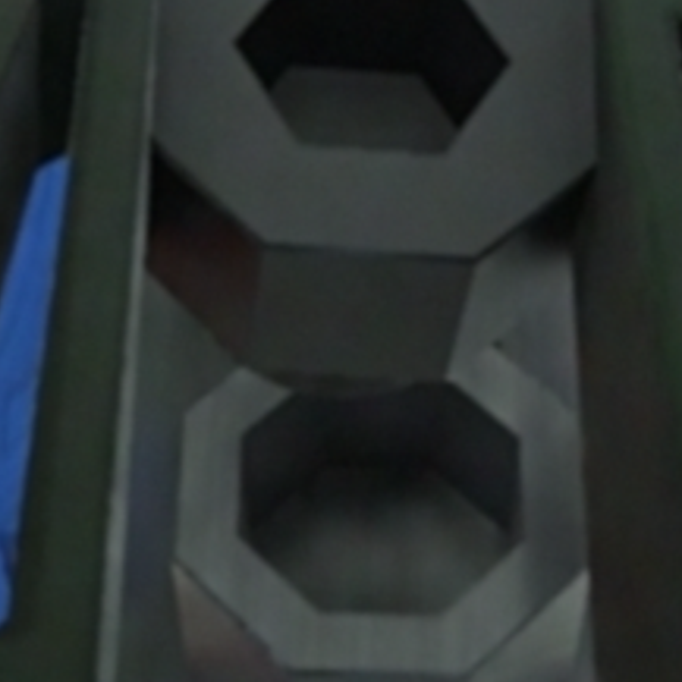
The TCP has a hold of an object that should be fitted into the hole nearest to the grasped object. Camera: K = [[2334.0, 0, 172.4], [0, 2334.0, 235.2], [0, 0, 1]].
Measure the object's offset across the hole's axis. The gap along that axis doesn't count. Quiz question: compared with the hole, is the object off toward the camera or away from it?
Away from it
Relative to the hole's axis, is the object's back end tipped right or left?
right
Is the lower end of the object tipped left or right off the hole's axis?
left
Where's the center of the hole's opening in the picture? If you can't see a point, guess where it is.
(379, 486)
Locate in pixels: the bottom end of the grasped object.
(332, 276)
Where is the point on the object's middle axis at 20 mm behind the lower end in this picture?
(369, 64)
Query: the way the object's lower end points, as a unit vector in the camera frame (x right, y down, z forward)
[-0.04, 0.56, 0.83]
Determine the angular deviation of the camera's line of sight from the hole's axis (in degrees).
29°
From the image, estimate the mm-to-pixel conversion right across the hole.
15.8
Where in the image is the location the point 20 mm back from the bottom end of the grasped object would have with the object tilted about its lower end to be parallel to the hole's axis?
(327, 57)
